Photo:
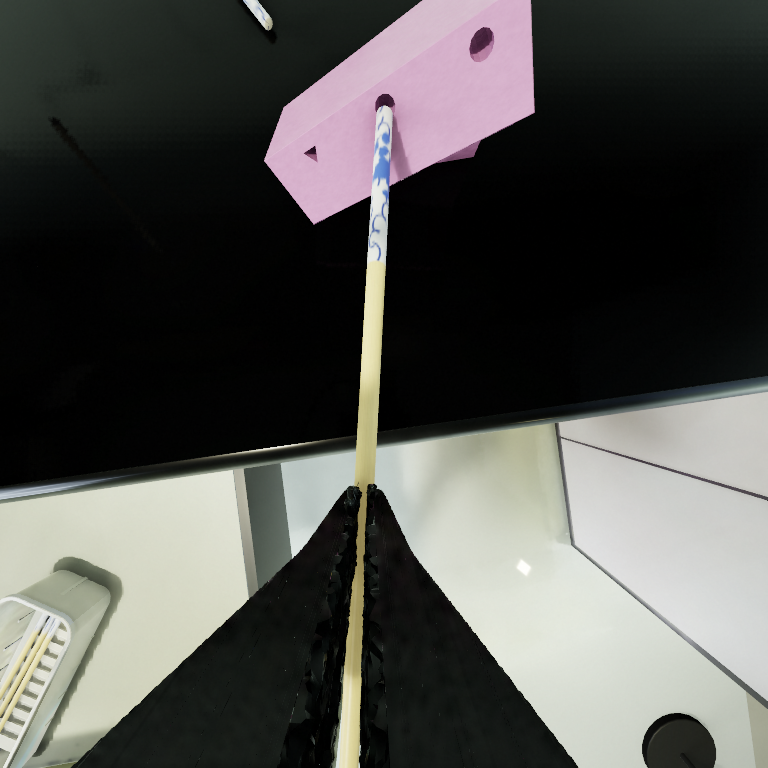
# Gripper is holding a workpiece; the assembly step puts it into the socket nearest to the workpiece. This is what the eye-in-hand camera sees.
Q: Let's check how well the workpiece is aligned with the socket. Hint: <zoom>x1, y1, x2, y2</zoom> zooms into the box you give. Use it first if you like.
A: <zoom>320, 80, 420, 180</zoom>
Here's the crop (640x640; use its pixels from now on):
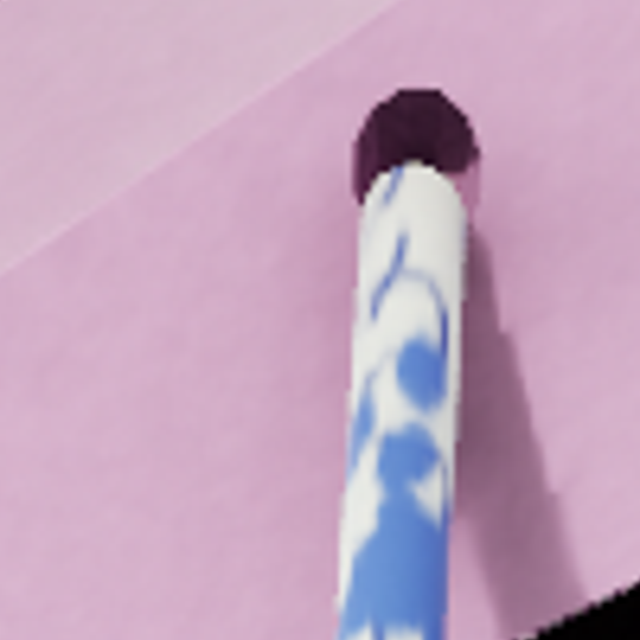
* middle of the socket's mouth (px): (417, 173)
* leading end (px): (414, 214)
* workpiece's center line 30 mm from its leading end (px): (394, 575)
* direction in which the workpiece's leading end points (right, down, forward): [0.04, -0.98, 0.21]
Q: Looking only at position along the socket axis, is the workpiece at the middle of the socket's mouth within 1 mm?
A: yes
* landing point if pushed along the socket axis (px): (414, 209)
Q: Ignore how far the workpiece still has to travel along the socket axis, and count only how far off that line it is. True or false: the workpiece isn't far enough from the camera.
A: False
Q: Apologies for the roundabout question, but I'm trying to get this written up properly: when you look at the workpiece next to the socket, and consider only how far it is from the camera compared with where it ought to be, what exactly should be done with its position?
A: Move it closer to the camera
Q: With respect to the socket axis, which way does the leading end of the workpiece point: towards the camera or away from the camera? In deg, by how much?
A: towards, 13°
